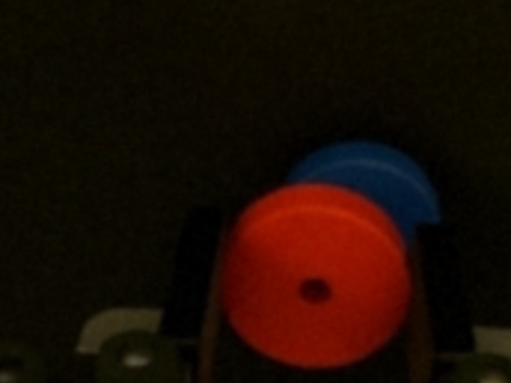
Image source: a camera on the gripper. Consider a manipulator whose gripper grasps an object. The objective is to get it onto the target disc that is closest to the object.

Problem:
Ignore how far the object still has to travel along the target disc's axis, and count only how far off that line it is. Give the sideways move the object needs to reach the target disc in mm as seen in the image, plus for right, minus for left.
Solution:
+8.6 mm
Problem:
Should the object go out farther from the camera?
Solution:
Yes
